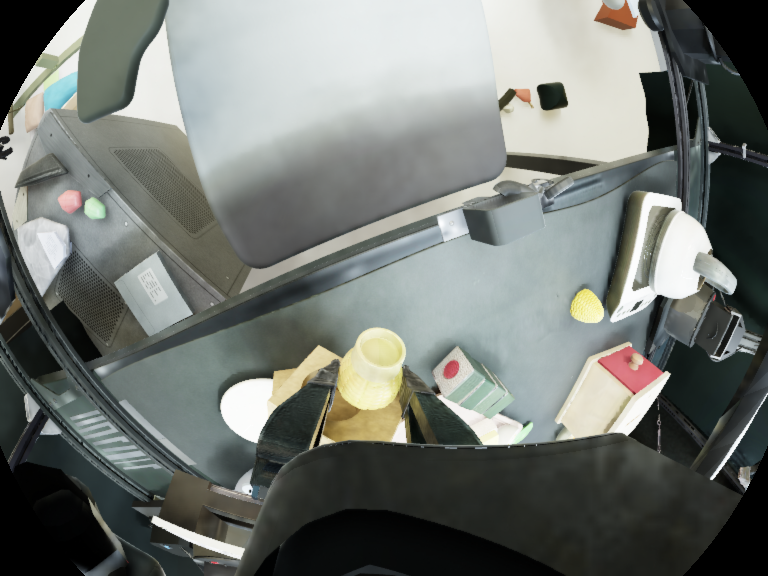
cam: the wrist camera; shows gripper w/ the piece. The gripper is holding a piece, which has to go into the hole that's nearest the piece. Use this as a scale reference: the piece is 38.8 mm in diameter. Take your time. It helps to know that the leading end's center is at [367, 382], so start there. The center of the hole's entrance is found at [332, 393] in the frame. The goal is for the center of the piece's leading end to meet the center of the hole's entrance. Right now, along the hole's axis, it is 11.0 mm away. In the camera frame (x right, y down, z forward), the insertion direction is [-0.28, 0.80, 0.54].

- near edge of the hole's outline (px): [322, 419]
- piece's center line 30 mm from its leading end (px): [377, 356]
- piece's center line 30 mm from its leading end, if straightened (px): [380, 350]
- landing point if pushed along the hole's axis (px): [363, 392]
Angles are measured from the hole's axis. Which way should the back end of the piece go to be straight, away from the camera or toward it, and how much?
Away from the camera, 9 degrees.
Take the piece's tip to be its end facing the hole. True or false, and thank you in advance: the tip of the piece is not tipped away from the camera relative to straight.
False
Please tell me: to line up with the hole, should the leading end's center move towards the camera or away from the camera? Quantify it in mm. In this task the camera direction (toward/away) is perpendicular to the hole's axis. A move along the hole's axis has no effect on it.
towards, 8 mm
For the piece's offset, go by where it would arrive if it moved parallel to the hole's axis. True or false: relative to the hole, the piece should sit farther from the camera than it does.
False
